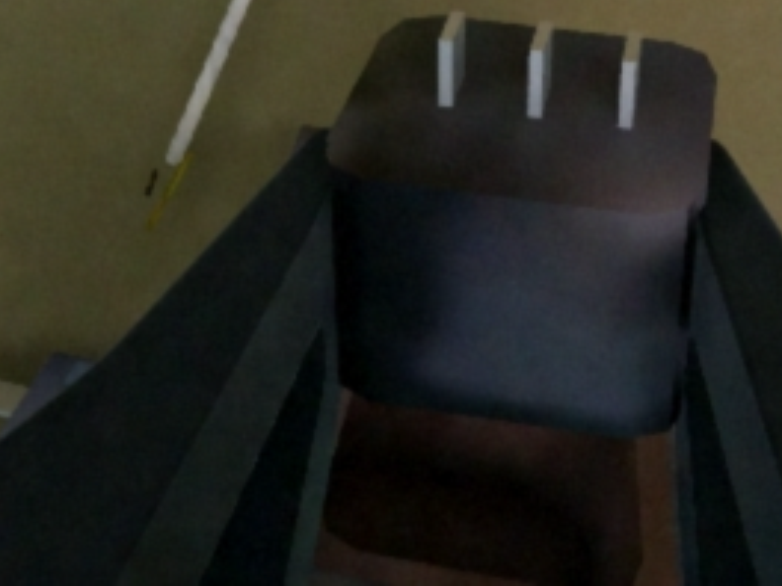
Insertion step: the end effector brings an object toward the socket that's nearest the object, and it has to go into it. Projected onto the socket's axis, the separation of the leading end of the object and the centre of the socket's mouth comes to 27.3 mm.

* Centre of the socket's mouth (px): (488, 463)
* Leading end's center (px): (525, 313)
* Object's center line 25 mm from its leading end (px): (533, 62)
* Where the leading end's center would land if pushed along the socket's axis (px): (443, 559)
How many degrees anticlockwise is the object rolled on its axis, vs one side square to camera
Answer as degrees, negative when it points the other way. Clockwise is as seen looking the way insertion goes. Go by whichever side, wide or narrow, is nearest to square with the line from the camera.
-10
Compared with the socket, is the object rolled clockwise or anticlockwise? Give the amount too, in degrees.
Clockwise, 9 degrees
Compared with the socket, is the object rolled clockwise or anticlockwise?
Clockwise
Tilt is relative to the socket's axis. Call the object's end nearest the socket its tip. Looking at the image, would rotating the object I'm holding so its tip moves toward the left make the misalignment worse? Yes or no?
No
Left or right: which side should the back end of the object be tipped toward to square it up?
Right
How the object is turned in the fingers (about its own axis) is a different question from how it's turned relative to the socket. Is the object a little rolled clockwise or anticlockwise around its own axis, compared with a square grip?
Clockwise
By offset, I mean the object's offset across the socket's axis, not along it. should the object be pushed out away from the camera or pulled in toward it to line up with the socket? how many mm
pushed out away from the camera, 12 mm
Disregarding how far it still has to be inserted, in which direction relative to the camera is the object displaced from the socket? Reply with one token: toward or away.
toward
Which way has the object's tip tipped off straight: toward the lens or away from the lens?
Away from the lens, by 8°.
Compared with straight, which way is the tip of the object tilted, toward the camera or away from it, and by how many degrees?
Away from the camera, 8°
